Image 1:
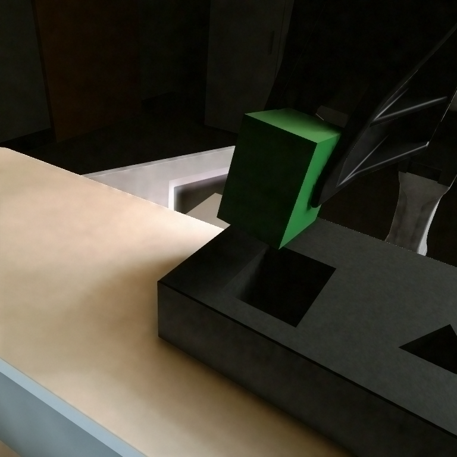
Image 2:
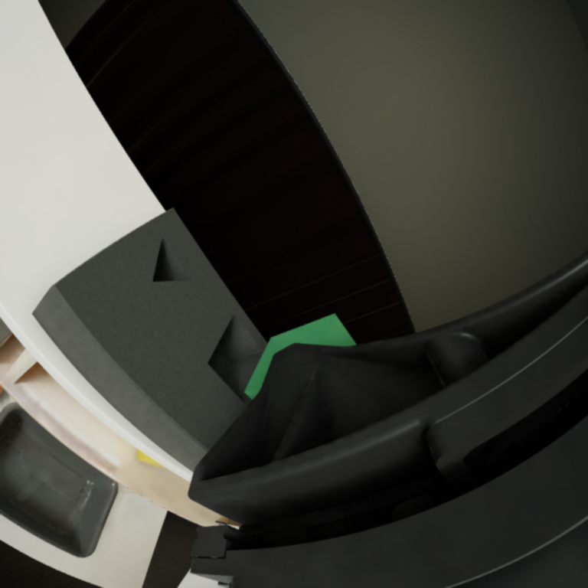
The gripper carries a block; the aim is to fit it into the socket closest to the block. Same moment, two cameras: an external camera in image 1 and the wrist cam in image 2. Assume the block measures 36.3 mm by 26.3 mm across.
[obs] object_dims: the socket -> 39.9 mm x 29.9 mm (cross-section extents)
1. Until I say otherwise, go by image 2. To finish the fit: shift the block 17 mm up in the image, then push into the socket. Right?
No. Tilt the block's back end 10° farther from the camera, pivoting on its leading end. Then make that move, and push it straight in.
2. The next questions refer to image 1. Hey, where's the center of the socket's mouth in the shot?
[281, 278]
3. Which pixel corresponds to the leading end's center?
[268, 218]
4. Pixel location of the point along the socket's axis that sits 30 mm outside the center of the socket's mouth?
[295, 211]
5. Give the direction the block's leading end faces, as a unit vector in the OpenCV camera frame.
[-0.24, 0.85, 0.47]
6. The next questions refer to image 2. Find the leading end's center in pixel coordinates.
[274, 380]
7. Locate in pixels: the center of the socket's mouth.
[238, 356]
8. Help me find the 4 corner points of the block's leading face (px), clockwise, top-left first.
[270, 337], [299, 370], [279, 424], [243, 392]
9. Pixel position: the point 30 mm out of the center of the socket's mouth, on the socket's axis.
[287, 340]
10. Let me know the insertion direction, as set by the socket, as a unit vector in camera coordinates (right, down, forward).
[-0.86, 0.35, 0.37]
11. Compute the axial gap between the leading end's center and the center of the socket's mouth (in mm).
17
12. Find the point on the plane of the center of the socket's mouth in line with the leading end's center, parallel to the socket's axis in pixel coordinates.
[248, 386]
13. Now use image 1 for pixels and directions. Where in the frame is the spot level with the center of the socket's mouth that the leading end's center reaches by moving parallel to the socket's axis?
[263, 253]
